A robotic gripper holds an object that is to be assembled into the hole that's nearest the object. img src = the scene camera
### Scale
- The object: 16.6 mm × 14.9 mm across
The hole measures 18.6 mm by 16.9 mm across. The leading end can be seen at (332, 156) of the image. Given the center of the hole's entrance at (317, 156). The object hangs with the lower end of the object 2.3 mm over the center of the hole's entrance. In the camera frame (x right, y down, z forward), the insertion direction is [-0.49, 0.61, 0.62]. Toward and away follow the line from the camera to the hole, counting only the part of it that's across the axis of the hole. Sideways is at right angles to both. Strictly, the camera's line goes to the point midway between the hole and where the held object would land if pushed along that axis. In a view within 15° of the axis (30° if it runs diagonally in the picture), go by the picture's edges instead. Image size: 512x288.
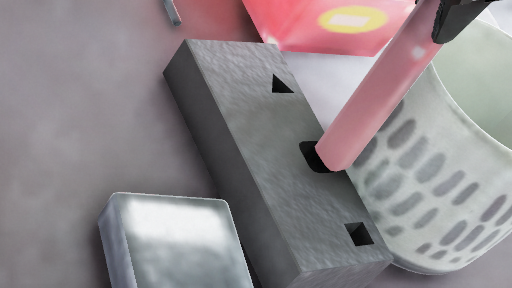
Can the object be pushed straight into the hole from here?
Not yet. Tilt the object's tail end 3.9° right and 5.0° farther from the camera, pivoting on its leading end. Turn it 6.1° clockwise, as seen from its tail end. Move the object 5.0 mm left and 5.1 mm closer to the camera. Then slide it straight in.
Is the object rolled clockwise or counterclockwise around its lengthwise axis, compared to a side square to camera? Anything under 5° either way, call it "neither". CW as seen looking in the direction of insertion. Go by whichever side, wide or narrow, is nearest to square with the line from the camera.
clockwise
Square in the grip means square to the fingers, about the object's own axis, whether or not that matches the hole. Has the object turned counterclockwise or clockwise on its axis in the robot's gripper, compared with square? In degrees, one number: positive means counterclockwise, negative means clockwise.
+13.0
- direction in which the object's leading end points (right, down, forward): [-0.40, 0.61, 0.68]
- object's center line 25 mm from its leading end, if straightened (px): (362, 122)
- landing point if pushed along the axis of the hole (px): (330, 159)
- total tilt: 6.3°
